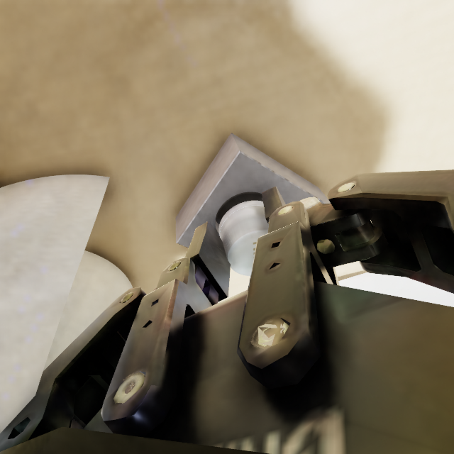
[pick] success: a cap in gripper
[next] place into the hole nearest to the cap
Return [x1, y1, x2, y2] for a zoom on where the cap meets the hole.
[200, 190, 300, 290]
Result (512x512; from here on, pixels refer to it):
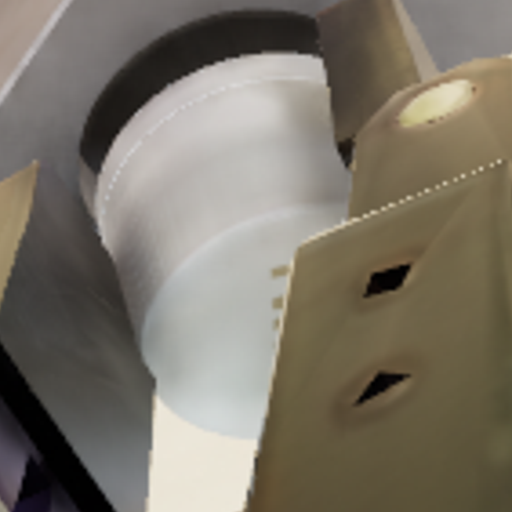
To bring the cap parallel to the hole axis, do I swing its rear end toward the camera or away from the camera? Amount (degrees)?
toward, 3°
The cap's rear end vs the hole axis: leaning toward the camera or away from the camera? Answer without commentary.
away
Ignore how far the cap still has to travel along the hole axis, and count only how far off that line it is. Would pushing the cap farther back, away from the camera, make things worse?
Yes
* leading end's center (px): (251,185)
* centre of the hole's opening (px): (235,149)
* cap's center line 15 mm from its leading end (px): (284,282)
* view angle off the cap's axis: 40°
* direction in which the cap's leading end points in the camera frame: [-0.15, -0.61, 0.78]
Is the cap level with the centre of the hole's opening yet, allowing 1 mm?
no
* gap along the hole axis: 5.2 mm
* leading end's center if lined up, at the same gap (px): (245,178)
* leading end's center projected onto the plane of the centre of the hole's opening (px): (241,156)
